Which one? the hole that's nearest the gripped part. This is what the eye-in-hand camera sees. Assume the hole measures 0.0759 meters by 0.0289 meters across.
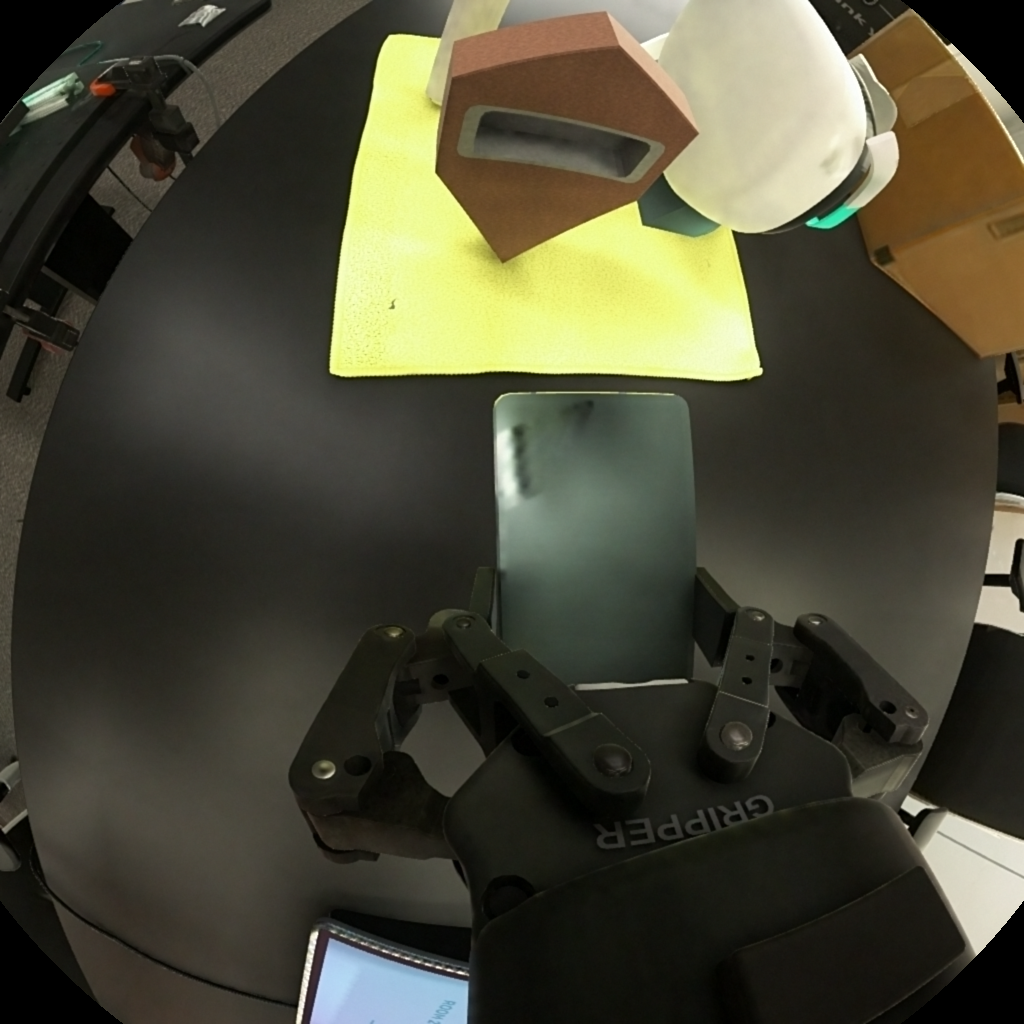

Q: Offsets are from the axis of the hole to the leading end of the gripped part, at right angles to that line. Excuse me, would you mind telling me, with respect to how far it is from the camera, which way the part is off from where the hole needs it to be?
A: Too far from the camera

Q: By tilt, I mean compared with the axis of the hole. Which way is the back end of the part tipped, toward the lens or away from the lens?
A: Toward the lens

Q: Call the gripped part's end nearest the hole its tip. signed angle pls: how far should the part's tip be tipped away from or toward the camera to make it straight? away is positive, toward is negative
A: -4°
